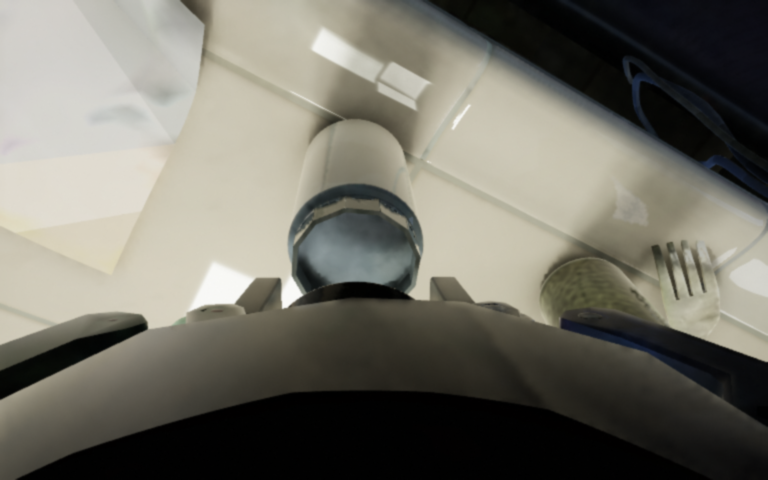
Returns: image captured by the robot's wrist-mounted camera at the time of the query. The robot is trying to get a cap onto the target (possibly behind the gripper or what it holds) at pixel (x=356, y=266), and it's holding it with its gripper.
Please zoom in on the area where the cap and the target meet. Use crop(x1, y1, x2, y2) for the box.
crop(140, 50, 530, 440)
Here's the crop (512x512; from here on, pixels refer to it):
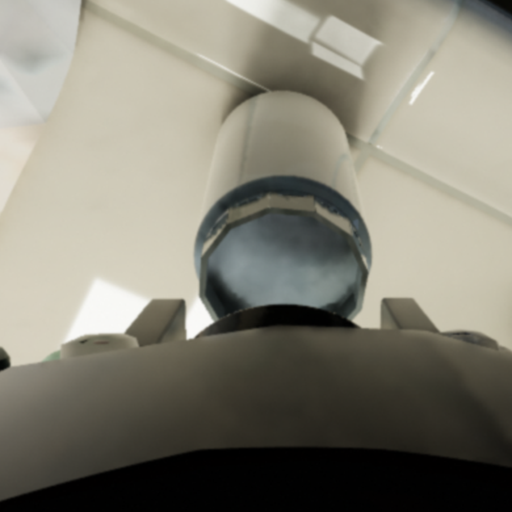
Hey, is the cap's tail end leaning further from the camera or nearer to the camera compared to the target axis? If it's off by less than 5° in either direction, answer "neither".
neither
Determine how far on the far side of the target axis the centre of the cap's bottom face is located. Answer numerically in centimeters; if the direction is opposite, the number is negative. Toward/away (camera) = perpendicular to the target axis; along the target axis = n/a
0.71
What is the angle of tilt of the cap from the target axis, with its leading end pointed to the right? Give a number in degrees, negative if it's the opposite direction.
1
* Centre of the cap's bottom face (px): [283, 399]
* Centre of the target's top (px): [283, 284]
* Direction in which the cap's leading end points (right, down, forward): [-0.04, -0.48, 0.88]
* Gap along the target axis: 3.14 cm
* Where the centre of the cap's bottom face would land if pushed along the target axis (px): [283, 311]
